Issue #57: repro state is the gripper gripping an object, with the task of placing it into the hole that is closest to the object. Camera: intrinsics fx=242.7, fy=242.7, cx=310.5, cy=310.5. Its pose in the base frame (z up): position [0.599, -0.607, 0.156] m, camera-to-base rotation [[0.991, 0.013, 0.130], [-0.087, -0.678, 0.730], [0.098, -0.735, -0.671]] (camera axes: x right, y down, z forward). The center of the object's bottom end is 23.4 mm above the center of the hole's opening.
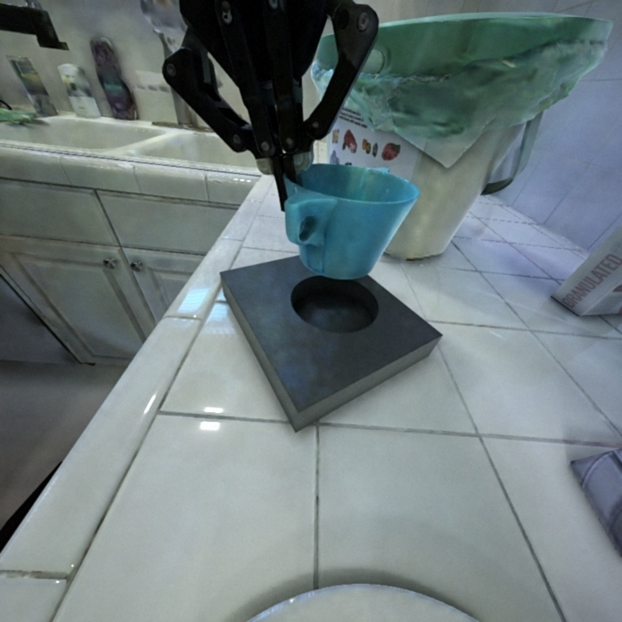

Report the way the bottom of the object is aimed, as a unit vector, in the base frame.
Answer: [0.00, 0.00, -1.00]

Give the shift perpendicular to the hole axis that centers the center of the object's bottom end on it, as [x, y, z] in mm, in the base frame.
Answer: [-2.6, -29.7, 0.0]

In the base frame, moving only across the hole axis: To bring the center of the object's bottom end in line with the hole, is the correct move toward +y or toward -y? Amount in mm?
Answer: -y, 30 mm

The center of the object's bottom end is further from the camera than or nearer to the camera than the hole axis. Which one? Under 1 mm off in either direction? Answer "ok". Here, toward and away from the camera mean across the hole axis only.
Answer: Further

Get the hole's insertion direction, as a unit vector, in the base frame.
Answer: [0.00, 0.00, -1.00]

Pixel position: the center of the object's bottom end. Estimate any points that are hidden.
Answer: (336, 259)

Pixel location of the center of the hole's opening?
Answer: (334, 300)

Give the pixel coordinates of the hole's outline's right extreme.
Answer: (378, 308)

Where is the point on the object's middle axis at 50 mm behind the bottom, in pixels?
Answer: (347, 202)

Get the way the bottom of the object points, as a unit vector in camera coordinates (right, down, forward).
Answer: [-0.10, 0.74, 0.67]

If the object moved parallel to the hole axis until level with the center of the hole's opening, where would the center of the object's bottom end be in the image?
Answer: (332, 280)

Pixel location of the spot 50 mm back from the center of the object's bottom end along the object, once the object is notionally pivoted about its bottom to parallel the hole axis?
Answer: (347, 202)

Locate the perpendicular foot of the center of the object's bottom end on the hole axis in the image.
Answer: (339, 278)

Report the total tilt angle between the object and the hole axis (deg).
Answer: 0.3 degrees
